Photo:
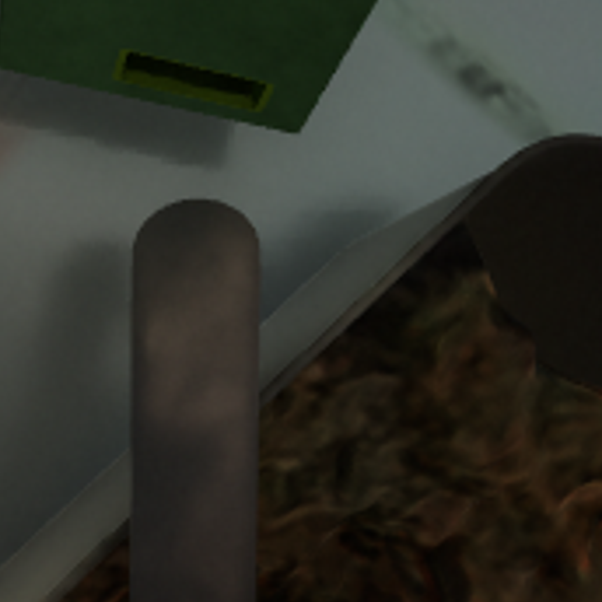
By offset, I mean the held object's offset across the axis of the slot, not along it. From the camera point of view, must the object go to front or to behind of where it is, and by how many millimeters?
To front, 2.4 mm

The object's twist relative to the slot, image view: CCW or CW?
CCW

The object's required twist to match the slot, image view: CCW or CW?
CW
